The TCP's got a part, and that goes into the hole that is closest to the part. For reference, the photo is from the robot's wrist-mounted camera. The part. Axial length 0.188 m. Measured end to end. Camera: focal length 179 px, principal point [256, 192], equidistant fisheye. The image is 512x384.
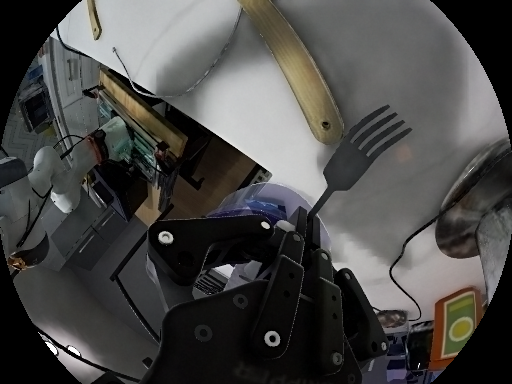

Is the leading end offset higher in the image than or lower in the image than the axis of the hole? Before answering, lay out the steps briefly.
Leading end at [249, 275], hole at [248, 280]
Gap along the axis ≈ 3.4 mm
Pushed straight in, it lands at [249, 276]
Its miss has a component of 3.7 px toward the top of the picture
Scale that way ≈ 0.87 px/mm
Offset = 3.7 / 0.87 = 4.3 mm
Answer: higher

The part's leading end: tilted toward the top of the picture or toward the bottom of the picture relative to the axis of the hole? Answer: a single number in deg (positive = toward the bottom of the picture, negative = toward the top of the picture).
13
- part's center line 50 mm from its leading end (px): [274, 252]
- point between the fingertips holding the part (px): [302, 221]
